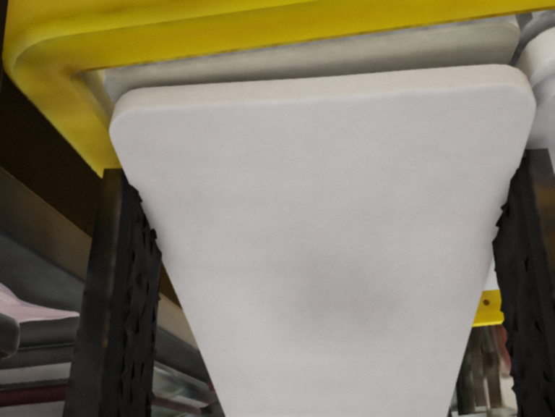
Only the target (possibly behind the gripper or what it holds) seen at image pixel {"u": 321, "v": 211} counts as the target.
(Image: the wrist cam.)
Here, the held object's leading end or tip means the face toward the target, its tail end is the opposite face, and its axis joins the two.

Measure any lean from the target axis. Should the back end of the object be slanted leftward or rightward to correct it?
It should be slanted rightward.

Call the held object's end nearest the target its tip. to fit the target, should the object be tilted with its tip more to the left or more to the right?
left

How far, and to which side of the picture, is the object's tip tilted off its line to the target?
3° to the right

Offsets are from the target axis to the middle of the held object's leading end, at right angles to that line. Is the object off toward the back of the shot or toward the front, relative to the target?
Toward the back

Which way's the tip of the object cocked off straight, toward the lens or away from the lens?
Away

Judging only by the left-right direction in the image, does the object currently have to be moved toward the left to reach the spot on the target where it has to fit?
No

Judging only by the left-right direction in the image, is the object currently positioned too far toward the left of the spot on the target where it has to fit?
Yes
